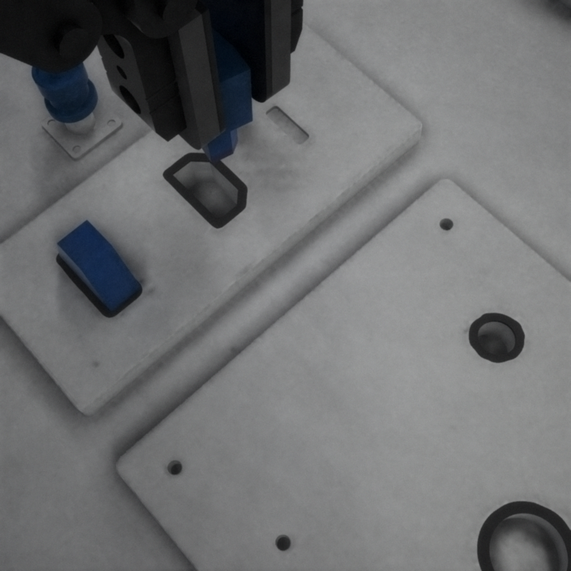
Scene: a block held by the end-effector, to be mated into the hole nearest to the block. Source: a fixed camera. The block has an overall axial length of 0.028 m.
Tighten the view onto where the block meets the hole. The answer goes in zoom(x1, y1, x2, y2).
zoom(130, 30, 350, 250)
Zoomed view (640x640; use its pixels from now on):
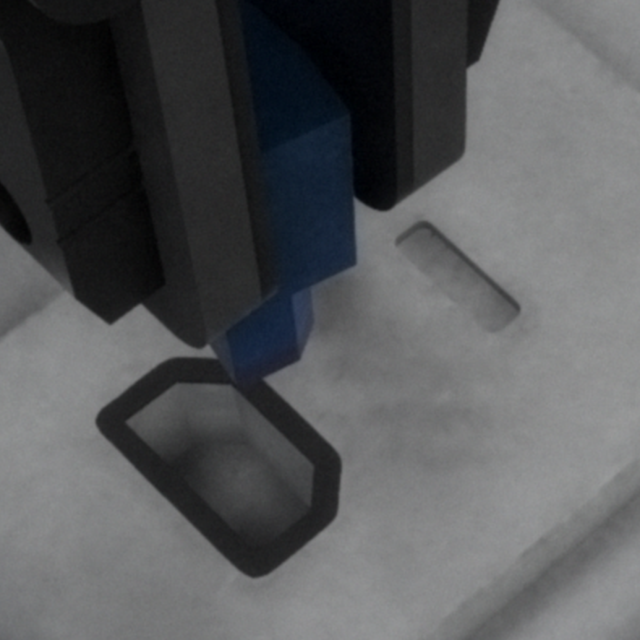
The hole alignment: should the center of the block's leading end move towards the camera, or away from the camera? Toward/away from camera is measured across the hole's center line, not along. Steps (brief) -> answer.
Lower end at [232, 291], hole at [230, 453]
Gap along the axis ≈ 27.5 mm
Pushed straight in, it lands at [273, 462]
Its miss has a component of 19.8 px towards the camera
Scale that way ≈ 9.54 px/mm
Offset = 19.8 / 9.54 = 2.1 mm
Answer: away
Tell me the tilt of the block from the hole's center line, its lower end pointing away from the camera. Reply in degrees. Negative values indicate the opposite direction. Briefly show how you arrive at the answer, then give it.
If it were straight, the block would be seen about 35° from end-on
It's seen about 37° from end-on
Its top leans 37 - 35 = 2° away from the camera, so its lower end points towards the camera
Answer: -2
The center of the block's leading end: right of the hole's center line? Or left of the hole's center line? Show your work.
Lower end at [232, 291], hole at [230, 453]
Gap along the axis ≈ 27.5 mm
Pushed straight in, it lands at [273, 462]
Its miss has a component of 40.0 px right
Scale that way ≈ 11.0 px/mm
Offset = 40.0 / 11.0 = 3.6 mm
Answer: right
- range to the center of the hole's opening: 22.2 cm
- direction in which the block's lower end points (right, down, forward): [0.01, 0.44, 0.90]
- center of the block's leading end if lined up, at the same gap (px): [182, 281]
